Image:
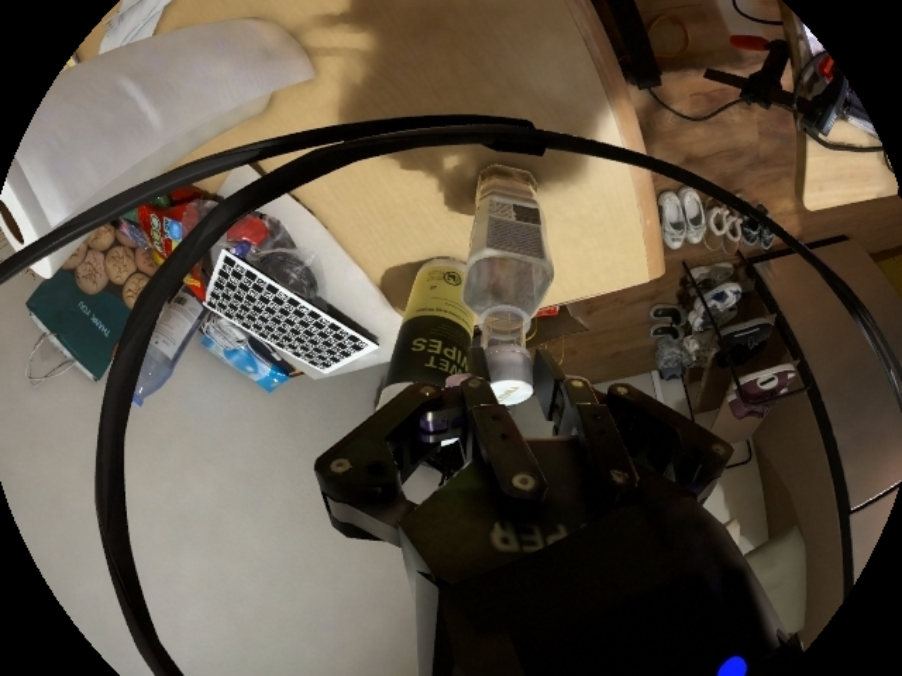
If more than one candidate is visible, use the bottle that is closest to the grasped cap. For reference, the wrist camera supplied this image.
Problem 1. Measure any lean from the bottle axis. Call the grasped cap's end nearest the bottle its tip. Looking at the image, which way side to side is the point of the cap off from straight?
Left

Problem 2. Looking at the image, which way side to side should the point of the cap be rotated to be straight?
Right
